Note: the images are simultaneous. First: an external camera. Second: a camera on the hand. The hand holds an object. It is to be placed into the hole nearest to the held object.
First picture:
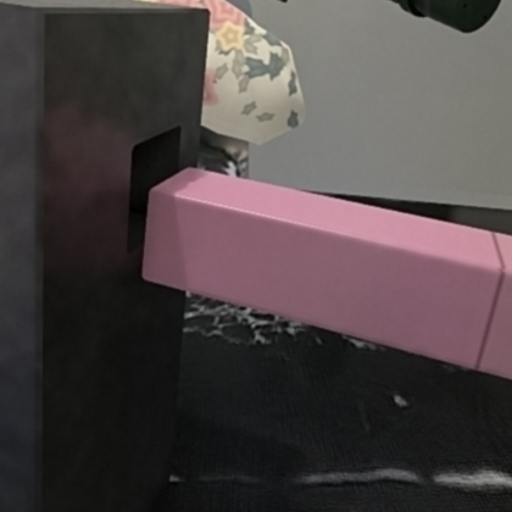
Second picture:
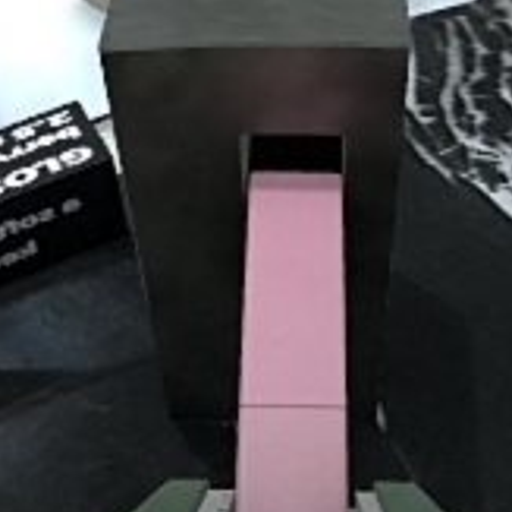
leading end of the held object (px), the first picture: (164, 219)
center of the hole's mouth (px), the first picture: (155, 186)
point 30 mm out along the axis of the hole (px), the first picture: (373, 233)
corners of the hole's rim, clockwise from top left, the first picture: (132, 146), (181, 124), (174, 218), (126, 255)
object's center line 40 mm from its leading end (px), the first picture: (461, 291)
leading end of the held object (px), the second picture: (295, 201)
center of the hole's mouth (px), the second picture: (293, 171)
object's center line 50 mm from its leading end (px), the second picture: (291, 484)
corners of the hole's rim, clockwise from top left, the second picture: (239, 134), (345, 134), (343, 207), (244, 206)
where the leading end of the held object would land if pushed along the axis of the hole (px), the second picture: (295, 194)
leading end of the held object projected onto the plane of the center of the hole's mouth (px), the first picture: (154, 217)

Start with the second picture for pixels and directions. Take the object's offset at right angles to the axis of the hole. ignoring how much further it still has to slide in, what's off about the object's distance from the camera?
it's too far

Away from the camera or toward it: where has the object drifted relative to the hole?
Away from it

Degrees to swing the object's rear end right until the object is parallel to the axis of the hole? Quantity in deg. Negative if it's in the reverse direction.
-1

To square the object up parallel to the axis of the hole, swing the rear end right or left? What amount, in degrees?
left, 1°

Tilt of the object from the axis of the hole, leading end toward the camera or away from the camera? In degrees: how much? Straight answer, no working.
toward, 1°

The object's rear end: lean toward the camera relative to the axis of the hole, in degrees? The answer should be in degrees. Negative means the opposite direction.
-1

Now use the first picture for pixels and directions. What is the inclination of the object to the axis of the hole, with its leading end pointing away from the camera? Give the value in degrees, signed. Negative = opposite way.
-1
